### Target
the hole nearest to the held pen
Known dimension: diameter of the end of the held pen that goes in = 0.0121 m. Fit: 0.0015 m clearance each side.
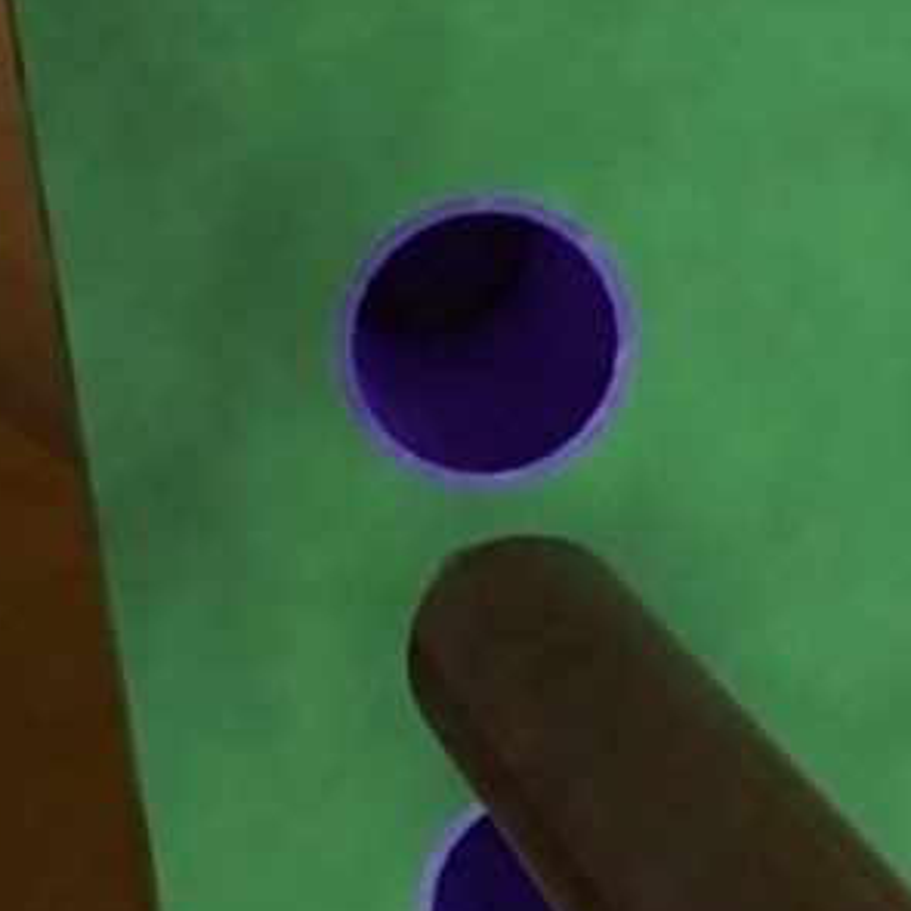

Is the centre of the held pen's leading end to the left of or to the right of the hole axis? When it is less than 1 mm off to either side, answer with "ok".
left

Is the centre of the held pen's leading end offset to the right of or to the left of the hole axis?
left

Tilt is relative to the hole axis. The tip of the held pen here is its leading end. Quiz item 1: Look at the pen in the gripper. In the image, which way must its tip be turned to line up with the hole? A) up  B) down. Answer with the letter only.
B

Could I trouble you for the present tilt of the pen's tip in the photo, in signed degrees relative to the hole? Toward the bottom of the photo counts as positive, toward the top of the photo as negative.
-3°

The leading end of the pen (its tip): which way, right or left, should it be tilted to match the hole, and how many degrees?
Right, 8°

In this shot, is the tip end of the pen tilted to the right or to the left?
It's tilted to the left.

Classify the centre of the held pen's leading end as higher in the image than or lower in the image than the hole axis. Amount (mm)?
9 mm lower
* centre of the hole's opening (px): (485, 344)
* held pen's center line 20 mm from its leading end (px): (567, 704)
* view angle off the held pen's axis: 24°
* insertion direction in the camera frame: [-0.12, -0.27, 0.96]

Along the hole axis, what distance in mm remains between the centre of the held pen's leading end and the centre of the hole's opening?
Unclear from nearly end-on: about 0 to 19 mm. A look from the side would settle it.
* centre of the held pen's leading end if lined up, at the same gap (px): (521, 408)
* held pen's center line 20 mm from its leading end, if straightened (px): (510, 688)
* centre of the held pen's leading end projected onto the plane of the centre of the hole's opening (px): (432, 497)
